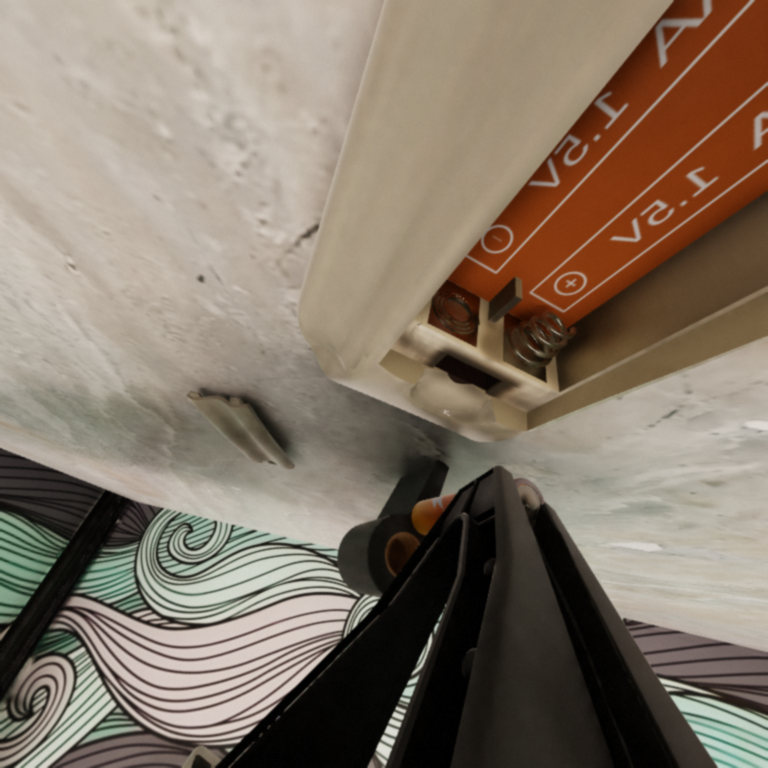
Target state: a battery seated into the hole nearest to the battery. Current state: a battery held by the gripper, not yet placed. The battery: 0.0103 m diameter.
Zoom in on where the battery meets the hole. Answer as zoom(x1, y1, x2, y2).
zoom(320, 440, 510, 630)
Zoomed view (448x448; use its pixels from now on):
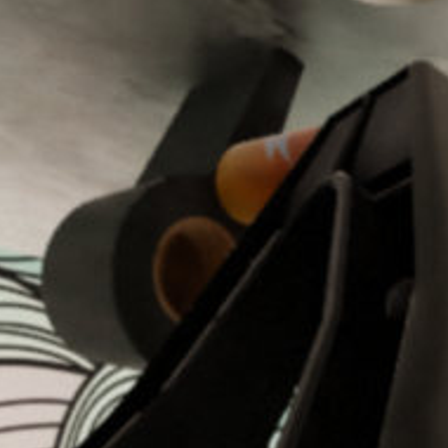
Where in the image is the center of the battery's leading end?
(246, 183)
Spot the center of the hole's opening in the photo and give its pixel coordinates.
(199, 271)
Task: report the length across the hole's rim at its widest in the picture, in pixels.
100 px
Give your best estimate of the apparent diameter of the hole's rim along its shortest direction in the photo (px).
80 px
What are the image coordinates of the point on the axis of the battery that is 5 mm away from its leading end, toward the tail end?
(266, 180)
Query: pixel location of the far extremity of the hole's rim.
(238, 265)
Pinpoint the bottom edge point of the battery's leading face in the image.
(252, 225)
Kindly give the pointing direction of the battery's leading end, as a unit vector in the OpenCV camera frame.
[-0.41, 0.41, 0.82]
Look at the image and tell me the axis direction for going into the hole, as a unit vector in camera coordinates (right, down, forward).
[-0.38, 0.44, 0.81]
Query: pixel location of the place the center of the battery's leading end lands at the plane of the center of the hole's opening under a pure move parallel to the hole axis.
(242, 184)
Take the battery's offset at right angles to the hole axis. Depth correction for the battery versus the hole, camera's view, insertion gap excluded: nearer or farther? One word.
nearer
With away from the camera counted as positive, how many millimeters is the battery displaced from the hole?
8.4 mm
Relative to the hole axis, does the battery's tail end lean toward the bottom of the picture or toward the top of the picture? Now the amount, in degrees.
Down, 2 deg
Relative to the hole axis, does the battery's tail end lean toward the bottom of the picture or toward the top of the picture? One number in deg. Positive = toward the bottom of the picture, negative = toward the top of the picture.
2
